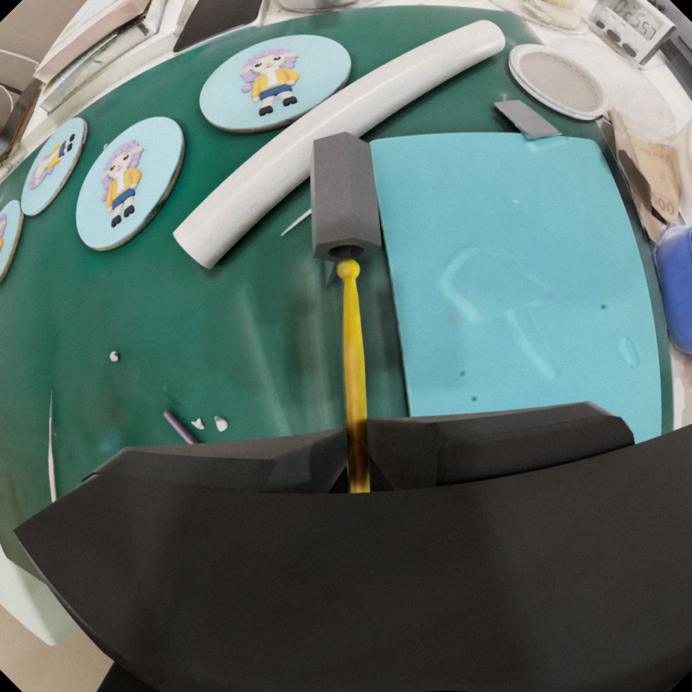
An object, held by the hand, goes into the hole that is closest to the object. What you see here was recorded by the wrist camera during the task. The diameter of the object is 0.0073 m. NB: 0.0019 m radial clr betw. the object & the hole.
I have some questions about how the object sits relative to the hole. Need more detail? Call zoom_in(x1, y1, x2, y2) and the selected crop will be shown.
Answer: zoom_in(290, 240, 420, 370)
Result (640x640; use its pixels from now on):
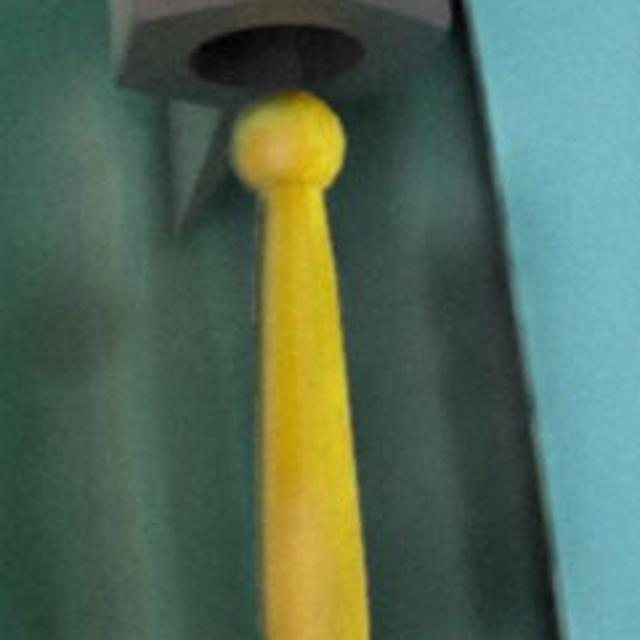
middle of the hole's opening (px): (277, 57)
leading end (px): (283, 90)
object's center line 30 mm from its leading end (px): (311, 572)
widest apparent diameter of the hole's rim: 177 px
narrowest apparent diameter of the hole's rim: 63 px
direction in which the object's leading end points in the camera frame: [-0.06, -1.00, 0.03]
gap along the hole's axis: 2 mm
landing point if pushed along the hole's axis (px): (281, 66)
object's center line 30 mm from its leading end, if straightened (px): (314, 571)
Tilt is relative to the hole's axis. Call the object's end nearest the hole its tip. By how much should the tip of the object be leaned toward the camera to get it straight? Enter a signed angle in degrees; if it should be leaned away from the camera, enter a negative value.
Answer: -3°
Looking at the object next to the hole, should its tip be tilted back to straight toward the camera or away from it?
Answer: Its tip should be tilted back away from the camera.
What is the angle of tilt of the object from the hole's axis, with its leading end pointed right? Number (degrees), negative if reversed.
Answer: 0
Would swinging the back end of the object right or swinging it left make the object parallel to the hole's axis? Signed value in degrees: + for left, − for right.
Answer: 0
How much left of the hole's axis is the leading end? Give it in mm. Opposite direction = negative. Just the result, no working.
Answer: 0
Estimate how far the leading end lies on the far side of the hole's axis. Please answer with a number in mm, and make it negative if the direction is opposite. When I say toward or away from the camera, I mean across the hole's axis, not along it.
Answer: 2
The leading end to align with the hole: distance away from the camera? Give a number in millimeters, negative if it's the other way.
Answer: -2
